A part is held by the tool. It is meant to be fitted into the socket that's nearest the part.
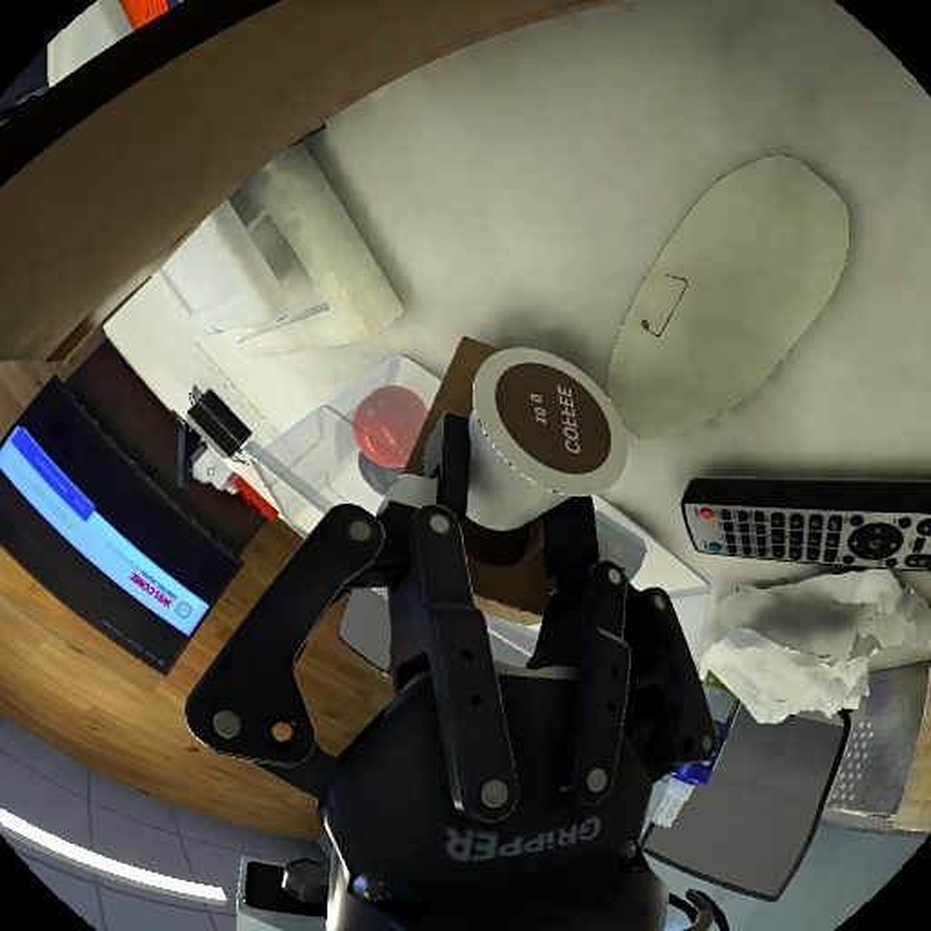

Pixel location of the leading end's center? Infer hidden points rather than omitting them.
(493, 484)
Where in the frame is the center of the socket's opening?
(499, 510)
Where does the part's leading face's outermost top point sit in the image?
(490, 441)
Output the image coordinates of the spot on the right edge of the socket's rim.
(551, 513)
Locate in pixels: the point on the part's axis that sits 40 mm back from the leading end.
(548, 423)
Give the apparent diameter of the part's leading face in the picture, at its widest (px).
100 px
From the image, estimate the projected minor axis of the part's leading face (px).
80 px
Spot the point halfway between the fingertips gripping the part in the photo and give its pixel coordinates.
(509, 453)
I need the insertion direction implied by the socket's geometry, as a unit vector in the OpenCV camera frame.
[-0.19, 0.40, 0.90]
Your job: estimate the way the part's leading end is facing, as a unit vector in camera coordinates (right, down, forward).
[-0.35, 0.48, 0.81]
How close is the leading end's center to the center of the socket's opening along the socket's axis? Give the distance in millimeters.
7.9 mm
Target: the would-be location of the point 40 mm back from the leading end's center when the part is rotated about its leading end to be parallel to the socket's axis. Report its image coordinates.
(529, 432)
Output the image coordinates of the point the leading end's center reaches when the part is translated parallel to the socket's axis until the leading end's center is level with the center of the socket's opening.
(488, 491)
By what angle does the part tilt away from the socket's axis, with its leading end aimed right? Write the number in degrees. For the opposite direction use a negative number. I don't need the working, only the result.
-9.7
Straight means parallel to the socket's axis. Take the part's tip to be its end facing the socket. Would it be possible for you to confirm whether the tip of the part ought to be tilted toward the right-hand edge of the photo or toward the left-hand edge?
It ought to be tilted toward the right-hand edge.
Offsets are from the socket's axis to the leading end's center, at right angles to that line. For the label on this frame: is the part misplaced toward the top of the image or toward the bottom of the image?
Top
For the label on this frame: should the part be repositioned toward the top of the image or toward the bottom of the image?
Bottom
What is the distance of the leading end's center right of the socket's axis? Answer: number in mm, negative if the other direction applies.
-3.8
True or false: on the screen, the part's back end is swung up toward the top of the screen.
True
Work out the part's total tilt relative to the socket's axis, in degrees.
11.5°
